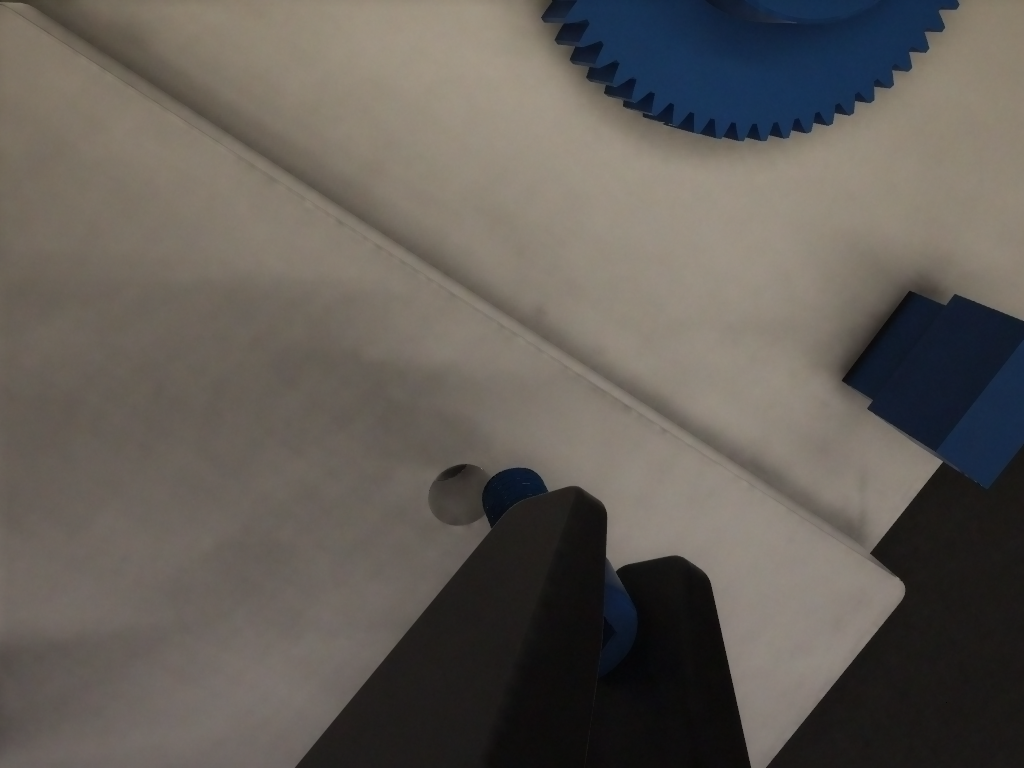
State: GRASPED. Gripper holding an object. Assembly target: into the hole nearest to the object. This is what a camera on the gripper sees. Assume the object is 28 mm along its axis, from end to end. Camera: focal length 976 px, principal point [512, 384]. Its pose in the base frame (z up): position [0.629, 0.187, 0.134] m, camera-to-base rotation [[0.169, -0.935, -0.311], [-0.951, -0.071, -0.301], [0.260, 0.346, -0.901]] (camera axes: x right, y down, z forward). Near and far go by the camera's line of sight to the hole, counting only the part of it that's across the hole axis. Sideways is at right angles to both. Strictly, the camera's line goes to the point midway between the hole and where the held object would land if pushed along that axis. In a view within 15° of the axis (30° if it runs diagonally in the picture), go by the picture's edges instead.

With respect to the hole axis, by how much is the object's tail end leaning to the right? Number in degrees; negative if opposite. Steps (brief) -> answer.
Leading end at [512, 493]
10 mm back along its center line: [532, 537]
If it were straight, that would be at [535, 532]
The difference has a component of 4.6 px to the left
At about 8.7 px/mm, that's 4.6 / 8.7 = 0.5 mm
Its tail end leans asin(0.5 / 10) = 3° that way, so its leading end points to the right
Final answer: -3
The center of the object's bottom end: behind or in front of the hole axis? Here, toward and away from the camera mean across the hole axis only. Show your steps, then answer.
Leading end at [512, 493], hole at [462, 495]
Gap along the axis ≈ 9.1 mm
Pushed straight in, it lands at [494, 462]
Its miss has a component of 13.7 px toward the viewer
Scale that way ≈ 6.58 px/mm
Offset = 13.7 / 6.58 = 2.1 mm
Final answer: In front
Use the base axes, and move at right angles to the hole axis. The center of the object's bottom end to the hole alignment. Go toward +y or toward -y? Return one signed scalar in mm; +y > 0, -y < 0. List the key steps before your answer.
Move to the right ≈ -5.9 mm, along [0.56, -0.83, 0.00]
Move away from the viewer ≈ 2.1 mm, along [-0.83, -0.56, 0.00]
y: -5.9 × -0.83 + 2.1 × -0.56 = 3.7 mm
Final answer: 3.7
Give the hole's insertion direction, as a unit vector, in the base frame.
[0.00, 0.00, -1.00]
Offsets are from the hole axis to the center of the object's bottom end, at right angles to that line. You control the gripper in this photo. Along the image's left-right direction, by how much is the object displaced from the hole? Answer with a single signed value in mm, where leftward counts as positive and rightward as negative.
-5.9 mm
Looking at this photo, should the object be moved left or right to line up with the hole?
It should be moved left.
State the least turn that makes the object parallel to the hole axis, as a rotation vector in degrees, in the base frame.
[1, 4, 0]
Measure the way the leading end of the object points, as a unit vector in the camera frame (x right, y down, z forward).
[-0.23, -0.41, 0.88]
